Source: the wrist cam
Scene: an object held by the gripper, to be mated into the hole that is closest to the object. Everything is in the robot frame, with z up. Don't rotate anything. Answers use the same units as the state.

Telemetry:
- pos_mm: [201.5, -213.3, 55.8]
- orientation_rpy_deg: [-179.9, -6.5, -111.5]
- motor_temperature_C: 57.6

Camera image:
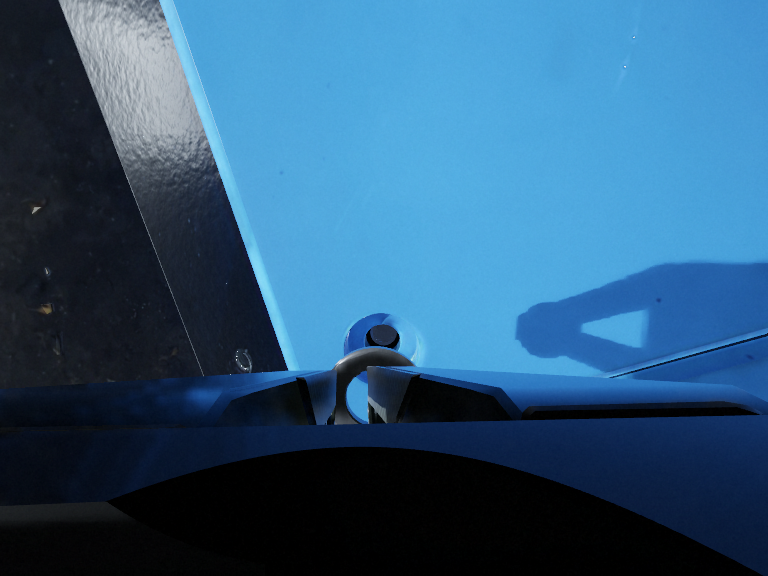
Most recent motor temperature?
57.6 C
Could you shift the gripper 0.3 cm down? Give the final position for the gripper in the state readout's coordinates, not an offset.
[201.5, -213.3, 52.8]
